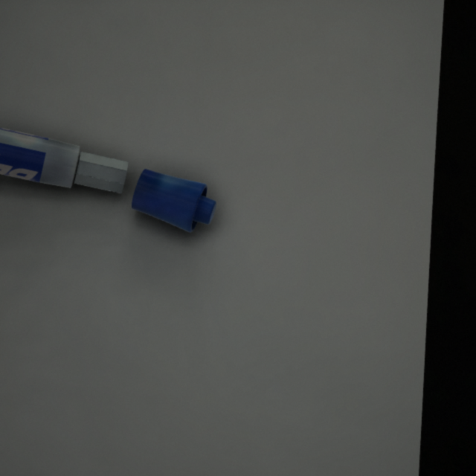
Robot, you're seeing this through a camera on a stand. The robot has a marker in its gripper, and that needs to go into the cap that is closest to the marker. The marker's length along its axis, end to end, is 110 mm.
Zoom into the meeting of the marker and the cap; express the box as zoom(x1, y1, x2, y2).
zoom(0, 40, 200, 240)
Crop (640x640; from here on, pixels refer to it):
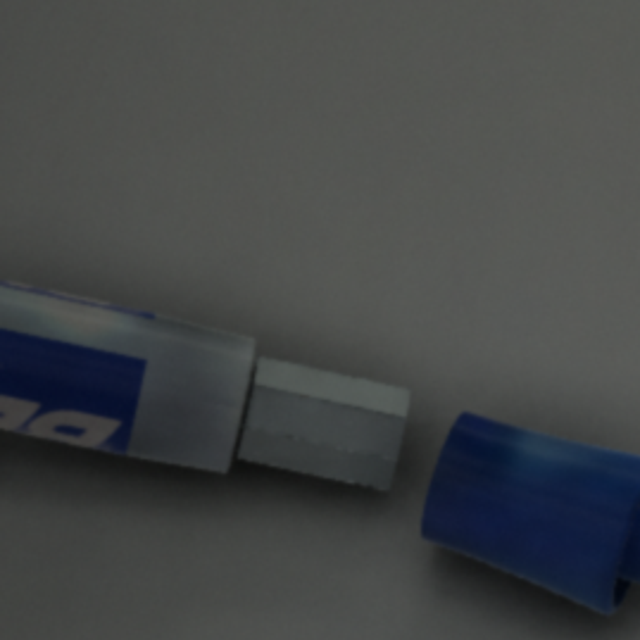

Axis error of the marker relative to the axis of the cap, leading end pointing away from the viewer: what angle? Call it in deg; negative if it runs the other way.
14

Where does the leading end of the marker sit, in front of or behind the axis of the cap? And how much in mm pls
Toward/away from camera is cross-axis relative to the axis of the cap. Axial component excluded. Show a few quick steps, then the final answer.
Leading end at (398, 440), cap at (444, 475)
Gap along the axis ≈ 7.6 mm
Pushed straight in, it lands at (459, 460)
Its miss has a component of 8.8 px away from the viewer
Scale that way ≈ 1.48 px/mm
Offset = 8.8 / 1.48 = 5.9 mm
Answer: behind, 5.9 mm

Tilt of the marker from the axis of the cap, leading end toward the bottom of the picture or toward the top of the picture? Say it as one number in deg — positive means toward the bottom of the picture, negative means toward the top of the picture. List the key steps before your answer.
Leading end at (398, 440)
30 mm back along its center line: (146, 385)
If it were straight, that would be at (160, 361)
The difference has a component of 26.6 px toward the bottom of the picture
At about 8.53 px/mm, that's 26.6 / 8.53 = 3.1 mm
Its rear end leans asin(3.1 / 30) = 6° that way, so its leading end points toward the top of the picture
Answer: -6
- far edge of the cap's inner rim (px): (454, 478)
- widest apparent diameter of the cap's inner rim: 122 px
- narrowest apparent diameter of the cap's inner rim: 21 px
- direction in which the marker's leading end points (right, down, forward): [0.97, 0.21, 0.14]
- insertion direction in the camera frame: [0.94, 0.31, -0.11]
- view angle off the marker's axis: 86°
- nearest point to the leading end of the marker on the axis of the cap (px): (383, 455)
